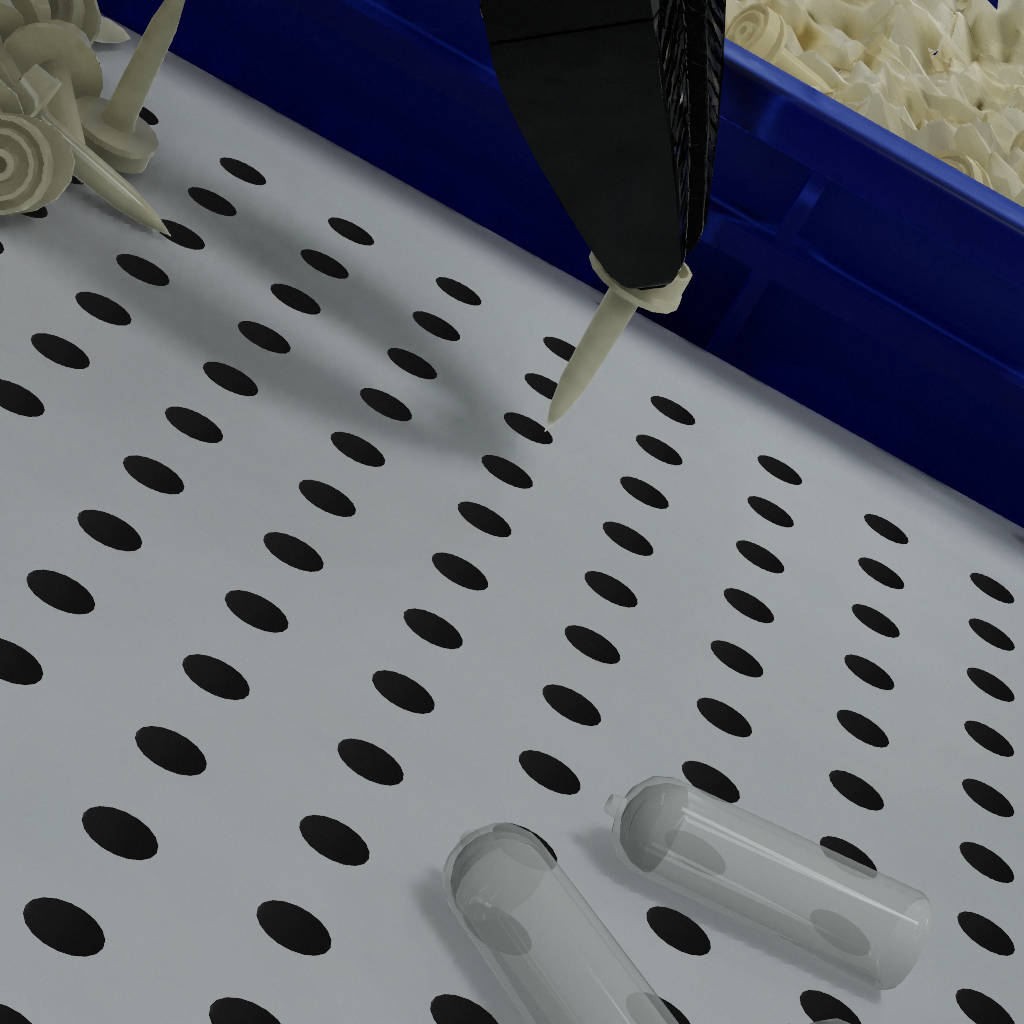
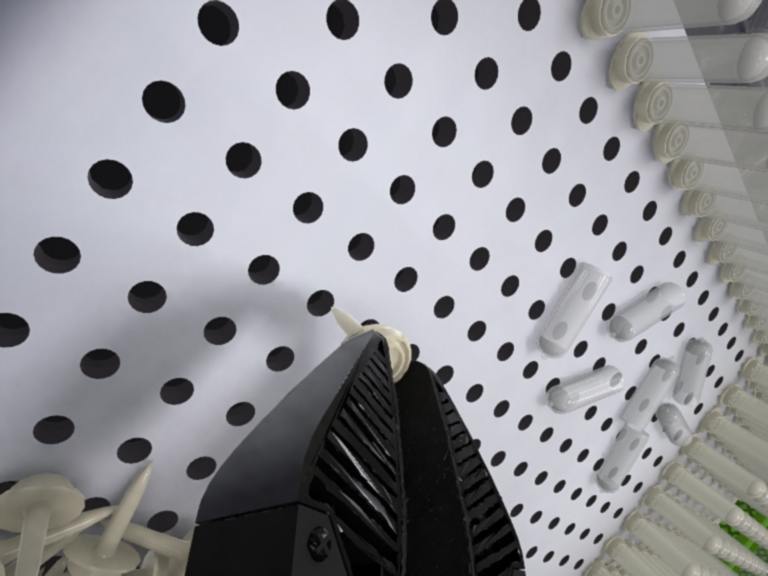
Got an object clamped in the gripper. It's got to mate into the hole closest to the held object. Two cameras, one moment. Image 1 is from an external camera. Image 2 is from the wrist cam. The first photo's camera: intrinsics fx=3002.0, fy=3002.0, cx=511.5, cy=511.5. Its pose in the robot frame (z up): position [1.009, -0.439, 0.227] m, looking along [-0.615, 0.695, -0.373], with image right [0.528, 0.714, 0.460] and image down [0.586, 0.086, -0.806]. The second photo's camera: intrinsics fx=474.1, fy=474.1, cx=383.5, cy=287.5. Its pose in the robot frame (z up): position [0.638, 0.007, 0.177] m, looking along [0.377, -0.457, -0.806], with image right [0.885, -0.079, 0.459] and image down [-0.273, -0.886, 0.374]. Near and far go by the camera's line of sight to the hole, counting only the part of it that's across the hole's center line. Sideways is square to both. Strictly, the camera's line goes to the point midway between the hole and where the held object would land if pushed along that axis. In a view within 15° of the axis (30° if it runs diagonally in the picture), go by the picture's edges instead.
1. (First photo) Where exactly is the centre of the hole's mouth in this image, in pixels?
(507, 471)

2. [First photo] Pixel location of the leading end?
(544, 432)

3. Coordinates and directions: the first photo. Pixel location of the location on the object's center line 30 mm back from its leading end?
(626, 291)

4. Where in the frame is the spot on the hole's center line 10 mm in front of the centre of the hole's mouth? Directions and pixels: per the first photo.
(533, 425)

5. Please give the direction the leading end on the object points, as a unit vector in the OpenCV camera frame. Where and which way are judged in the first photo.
[-0.47, 0.80, 0.38]

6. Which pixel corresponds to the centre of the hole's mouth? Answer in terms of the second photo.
(320, 303)

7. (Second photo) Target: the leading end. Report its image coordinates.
(330, 306)

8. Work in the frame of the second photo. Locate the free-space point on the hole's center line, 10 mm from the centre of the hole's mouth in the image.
(331, 315)

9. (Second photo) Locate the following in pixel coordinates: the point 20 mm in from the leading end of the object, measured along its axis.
(356, 333)

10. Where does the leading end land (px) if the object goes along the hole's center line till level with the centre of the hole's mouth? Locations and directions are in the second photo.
(320, 295)

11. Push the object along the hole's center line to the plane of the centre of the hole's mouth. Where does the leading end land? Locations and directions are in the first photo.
(520, 474)

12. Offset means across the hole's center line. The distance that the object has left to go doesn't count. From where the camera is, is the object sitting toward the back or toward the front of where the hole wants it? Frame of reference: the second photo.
front

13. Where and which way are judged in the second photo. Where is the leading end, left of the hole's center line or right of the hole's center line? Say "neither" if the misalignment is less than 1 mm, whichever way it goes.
right
